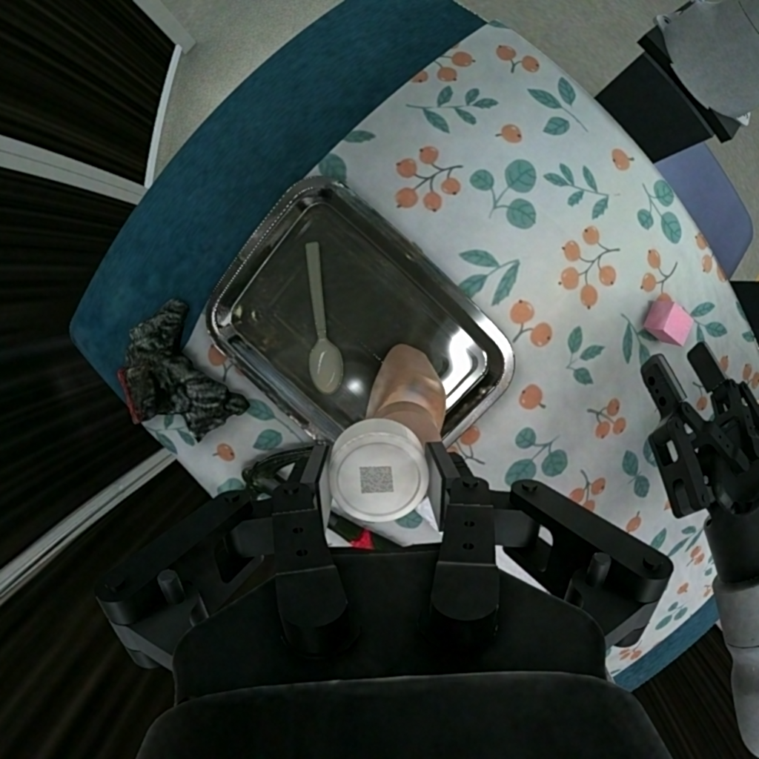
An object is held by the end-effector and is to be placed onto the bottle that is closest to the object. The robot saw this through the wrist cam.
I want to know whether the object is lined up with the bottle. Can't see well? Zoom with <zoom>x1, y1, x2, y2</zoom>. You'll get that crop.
<zoom>260, 320, 470, 530</zoom>
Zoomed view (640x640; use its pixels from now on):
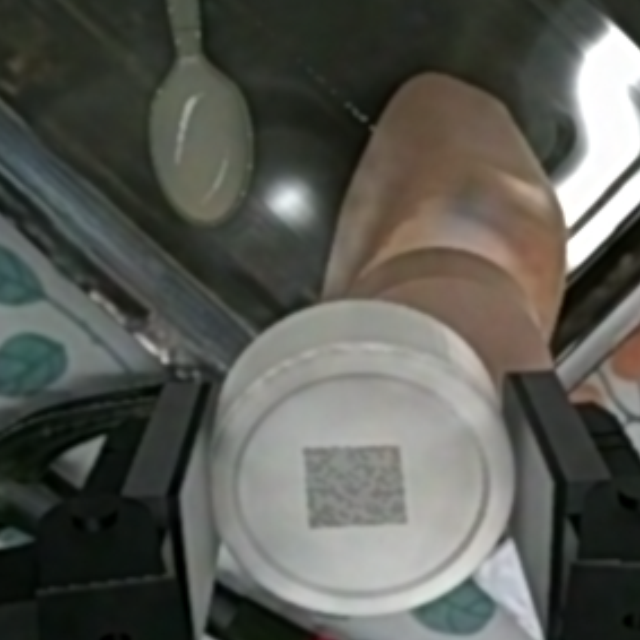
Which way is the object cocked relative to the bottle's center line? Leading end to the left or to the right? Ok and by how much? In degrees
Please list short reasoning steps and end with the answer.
Leading end at (358, 434)
10 mm back along its center line: (359, 464)
If it were straight, that would be at (355, 464)
The difference has a component of 4.5 px to the right
At about 7.34 px/mm, that's 4.5 / 7.34 = 0.6 mm
Its rear end leans asin(0.6 / 10) = 3° that way, so its leading end points to the left
Answer: Left, 3°
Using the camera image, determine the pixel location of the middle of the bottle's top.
(440, 387)
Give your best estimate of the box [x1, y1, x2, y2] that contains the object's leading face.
[215, 299, 499, 555]
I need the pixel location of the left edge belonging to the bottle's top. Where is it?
(324, 386)
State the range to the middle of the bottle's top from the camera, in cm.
18.2 cm
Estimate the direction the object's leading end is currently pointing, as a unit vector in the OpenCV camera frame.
[-0.03, -0.21, 0.98]
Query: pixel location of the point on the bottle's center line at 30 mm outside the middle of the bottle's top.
(447, 470)
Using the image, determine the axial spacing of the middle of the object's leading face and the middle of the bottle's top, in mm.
18.9 mm
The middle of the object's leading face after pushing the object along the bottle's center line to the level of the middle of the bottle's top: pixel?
(362, 385)
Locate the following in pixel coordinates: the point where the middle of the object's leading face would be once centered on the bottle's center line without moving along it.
(444, 436)
